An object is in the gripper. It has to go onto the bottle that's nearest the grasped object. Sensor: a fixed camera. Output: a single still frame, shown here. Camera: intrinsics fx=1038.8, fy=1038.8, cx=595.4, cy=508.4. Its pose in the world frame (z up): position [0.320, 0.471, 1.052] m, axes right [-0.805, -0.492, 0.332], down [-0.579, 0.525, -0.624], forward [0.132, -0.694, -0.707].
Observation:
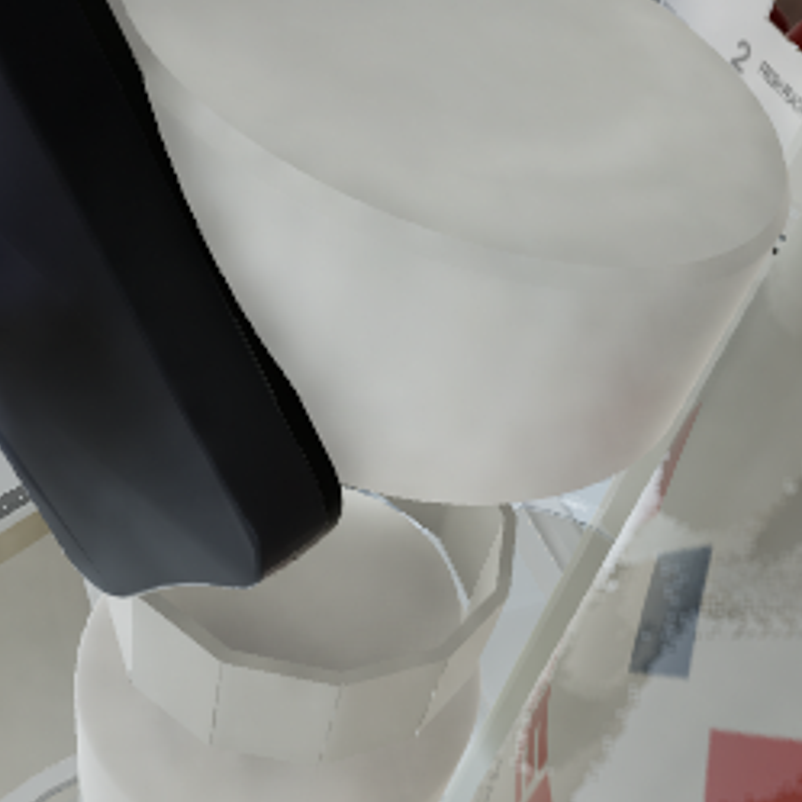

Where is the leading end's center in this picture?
(414, 277)
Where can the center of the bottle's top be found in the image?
(327, 510)
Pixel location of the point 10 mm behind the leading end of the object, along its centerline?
(448, 162)
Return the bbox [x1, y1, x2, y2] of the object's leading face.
[86, 102, 685, 507]
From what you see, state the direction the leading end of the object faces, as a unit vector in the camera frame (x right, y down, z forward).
[-0.35, 0.62, 0.70]
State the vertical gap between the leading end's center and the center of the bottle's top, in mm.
30.4 mm
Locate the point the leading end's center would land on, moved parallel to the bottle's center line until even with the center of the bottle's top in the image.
(347, 527)
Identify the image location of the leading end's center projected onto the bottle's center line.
(388, 257)
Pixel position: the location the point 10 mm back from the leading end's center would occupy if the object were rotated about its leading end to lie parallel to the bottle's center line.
(445, 161)
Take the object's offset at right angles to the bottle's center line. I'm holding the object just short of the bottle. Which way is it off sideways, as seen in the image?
Right.
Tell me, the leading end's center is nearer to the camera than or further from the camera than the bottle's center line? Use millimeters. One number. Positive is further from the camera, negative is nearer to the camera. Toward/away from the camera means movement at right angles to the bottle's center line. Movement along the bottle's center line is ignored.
-1.5
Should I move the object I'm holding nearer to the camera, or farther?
I should move it farther.
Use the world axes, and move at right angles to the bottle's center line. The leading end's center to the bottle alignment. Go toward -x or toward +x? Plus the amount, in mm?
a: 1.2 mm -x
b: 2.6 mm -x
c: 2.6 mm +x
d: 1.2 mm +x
c
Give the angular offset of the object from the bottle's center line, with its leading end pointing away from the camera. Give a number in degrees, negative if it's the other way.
0
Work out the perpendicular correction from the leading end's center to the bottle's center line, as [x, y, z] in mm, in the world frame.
[2.6, -0.2, 0.0]
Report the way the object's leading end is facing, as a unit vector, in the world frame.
[0.02, 0.02, -1.00]
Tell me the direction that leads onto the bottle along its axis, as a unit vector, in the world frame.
[0.00, 0.00, -1.00]
